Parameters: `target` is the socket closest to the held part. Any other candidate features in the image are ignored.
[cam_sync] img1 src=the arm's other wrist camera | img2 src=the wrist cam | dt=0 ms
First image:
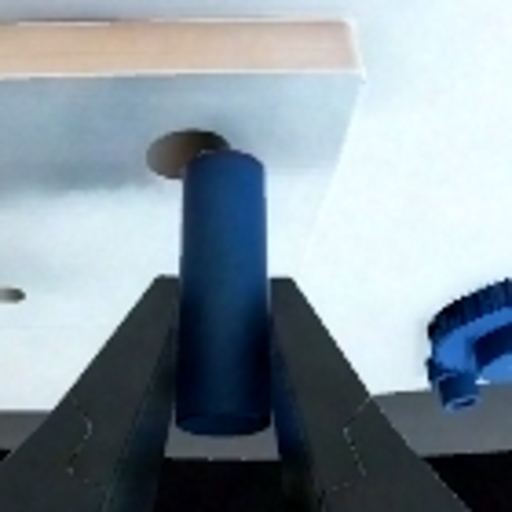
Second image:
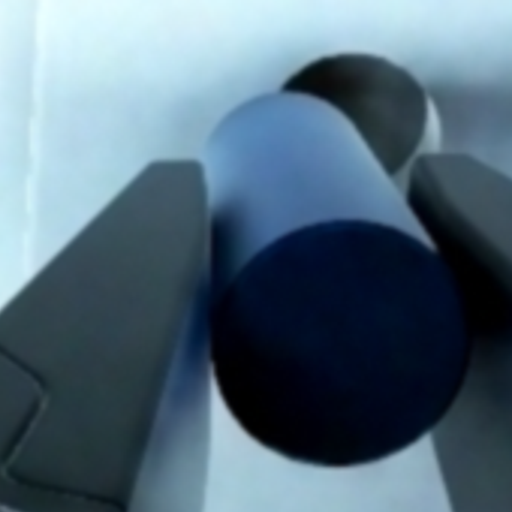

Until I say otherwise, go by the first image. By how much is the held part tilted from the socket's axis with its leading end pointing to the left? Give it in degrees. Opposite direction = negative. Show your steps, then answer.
Leading end at [223, 171]
30 mm back along its center line: [223, 319]
If it were straight, that would be at [238, 315]
The difference has a component of 15.1 px to the left
At about 5.88 px/mm, that's 15.1 / 5.88 = 2.6 mm
Its tail end leans asin(2.6 / 30) = 5° that way, so its leading end points to the right
Final answer: -5
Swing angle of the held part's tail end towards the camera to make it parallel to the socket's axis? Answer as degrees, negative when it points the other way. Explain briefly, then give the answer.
Leading end at [223, 171]
30 mm back along its center line: [223, 319]
If it were straight, that would be at [238, 315]
The difference has a component of 2.5 px further from the camera
At about 2.4 px/mm, that's 2.5 / 2.4 = 1.0 mm
Its tail end leans asin(1.0 / 30) = 2° that way, so its leading end points nearer to the camera
Final answer: +2
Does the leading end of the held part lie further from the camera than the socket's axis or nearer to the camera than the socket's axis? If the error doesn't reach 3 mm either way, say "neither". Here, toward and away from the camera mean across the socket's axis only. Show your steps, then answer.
The first image: leading end at [223, 171], socket at [188, 156]
The second image: leading end at [284, 175], socket at [352, 141]
Let g be the gap along the axis, d the offset away from the first image's camera, and s the offset to the right in the first image
s ≈ 6.5 mm
In the first image it looks 3.2 mm out along the axis: 0.81 g + 0.58 d - 0.01 s = 3.2
In the second image it looks 2.1 mm out along the axis: 0.23 g - 0.96 d - 0.13 s = 2.1
Solving: g = 5.3 mm, d = -1.8 mm
Final answer: neither
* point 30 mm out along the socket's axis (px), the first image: [199, 295]
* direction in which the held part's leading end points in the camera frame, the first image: [0.03, -0.83, 0.56]
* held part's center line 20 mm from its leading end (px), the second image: [302, 229]
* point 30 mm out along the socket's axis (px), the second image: [365, 231]
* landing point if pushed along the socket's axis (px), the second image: [284, 161]
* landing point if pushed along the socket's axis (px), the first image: [221, 148]
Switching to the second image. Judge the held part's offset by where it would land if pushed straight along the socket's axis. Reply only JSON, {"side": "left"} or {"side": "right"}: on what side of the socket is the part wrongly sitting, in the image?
{"side": "left"}
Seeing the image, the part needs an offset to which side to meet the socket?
The right
